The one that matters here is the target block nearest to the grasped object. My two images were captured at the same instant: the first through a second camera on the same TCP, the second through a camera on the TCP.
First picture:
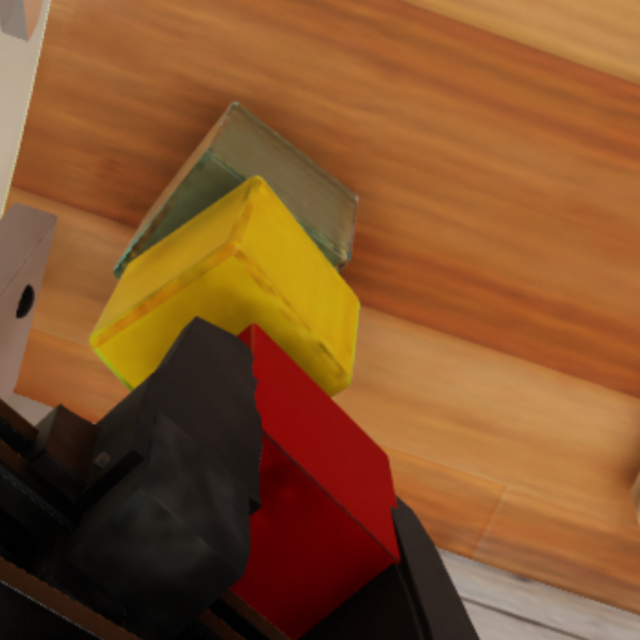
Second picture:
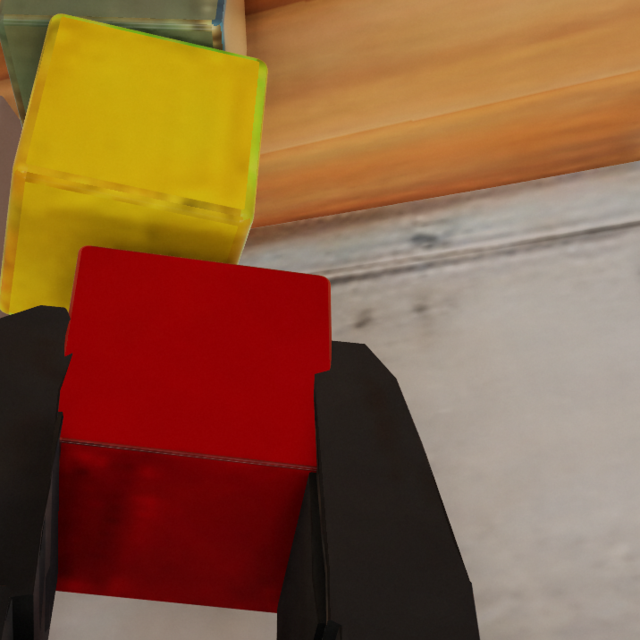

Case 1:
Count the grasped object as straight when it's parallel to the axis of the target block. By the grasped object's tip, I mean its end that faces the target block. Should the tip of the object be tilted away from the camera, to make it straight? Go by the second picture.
No

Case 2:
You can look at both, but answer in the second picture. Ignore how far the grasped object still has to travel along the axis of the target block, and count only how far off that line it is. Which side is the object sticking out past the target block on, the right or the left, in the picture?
right

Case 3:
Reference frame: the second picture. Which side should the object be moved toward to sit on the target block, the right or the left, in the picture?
left

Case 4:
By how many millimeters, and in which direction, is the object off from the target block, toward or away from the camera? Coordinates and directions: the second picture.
2 mm away from the camera

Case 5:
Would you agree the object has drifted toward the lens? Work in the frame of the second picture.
No

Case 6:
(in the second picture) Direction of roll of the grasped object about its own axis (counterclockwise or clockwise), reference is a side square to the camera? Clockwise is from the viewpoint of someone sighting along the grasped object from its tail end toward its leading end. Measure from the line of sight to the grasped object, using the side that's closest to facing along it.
clockwise

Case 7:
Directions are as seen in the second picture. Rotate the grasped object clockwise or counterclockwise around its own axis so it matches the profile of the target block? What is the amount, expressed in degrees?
clockwise, 5°

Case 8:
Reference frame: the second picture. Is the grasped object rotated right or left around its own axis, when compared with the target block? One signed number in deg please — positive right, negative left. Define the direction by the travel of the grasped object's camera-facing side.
-5
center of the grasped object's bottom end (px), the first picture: [250, 446]
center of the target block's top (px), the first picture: [218, 366]
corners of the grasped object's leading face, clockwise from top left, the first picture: [110, 438], [252, 318], [389, 455], [248, 564]
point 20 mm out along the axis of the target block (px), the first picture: [195, 439]
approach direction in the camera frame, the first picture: [0.08, -0.44, 0.90]
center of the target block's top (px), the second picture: [117, 271]
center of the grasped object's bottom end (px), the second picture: [192, 340]
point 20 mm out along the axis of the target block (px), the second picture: [93, 404]
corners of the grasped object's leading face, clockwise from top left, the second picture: [79, 242], [330, 275], [290, 424], [67, 398]
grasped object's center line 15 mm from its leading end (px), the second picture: [184, 434]
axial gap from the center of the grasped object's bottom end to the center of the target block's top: 8 mm
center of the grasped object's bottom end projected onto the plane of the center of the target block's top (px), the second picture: [198, 292]
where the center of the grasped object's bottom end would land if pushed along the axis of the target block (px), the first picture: [257, 419]
